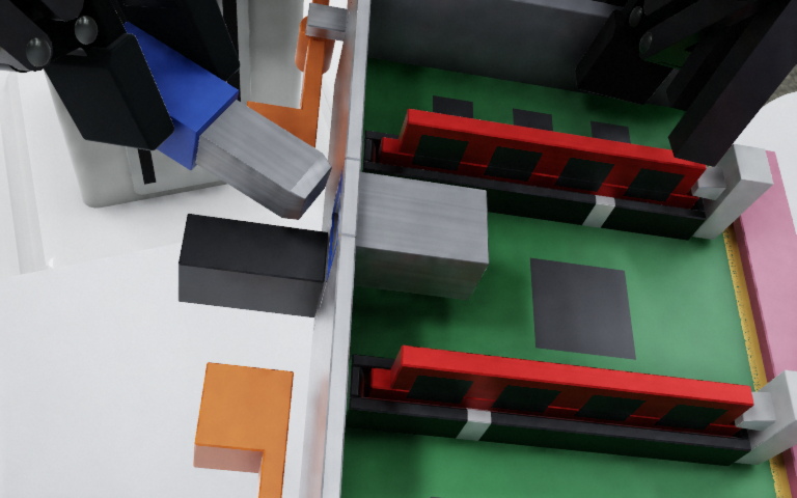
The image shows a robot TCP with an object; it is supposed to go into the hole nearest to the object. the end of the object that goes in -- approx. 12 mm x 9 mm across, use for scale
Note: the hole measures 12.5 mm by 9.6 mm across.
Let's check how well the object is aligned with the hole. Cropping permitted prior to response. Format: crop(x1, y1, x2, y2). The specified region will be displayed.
crop(50, 70, 400, 420)
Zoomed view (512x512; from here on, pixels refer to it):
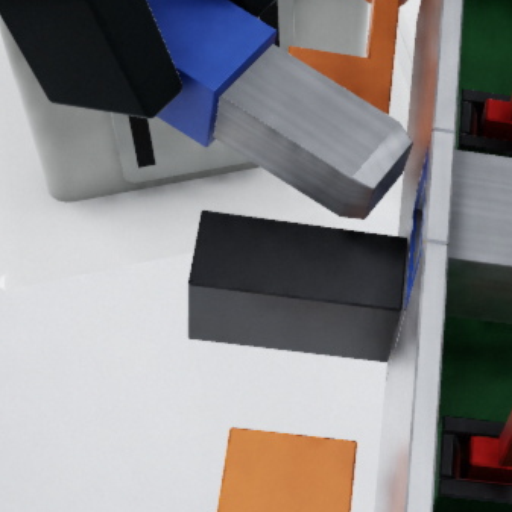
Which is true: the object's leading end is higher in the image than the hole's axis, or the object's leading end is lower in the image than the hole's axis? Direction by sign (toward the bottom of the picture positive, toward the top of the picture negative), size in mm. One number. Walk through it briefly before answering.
Leading end at (389, 181), hole at (417, 228)
Gap along the axis ≈ 4.2 mm
Pushed straight in, it lands at (421, 186)
Its miss has a component of 42.5 px toward the top of the picture
Scale that way ≈ 7.7 px/mm
Offset = 42.5 / 7.7 = 5.5 mm
Final answer: -5.5
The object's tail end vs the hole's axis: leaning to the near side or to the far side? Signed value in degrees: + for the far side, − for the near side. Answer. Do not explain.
+14
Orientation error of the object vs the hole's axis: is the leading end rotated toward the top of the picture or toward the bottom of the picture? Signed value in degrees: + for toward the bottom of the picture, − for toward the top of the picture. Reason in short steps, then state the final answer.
Leading end at (389, 181)
30 mm back along its center line: (198, 62)
If it were straight, that would be at (154, 147)
The difference has a component of 93.3 px toward the top of the picture
At about 7.73 px/mm, that's 93.3 / 7.73 = 12.1 mm
Its tail end leans asin(12.1 / 30) = 24° that way, so its leading end points toward the bottom of the picture
Final answer: +24
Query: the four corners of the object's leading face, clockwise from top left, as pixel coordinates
(417, 137), (404, 173), (361, 225), (373, 190)
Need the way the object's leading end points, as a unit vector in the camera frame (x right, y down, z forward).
[0.85, 0.53, -0.06]
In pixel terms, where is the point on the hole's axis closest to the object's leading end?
(384, 224)
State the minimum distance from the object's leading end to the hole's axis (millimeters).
6.4
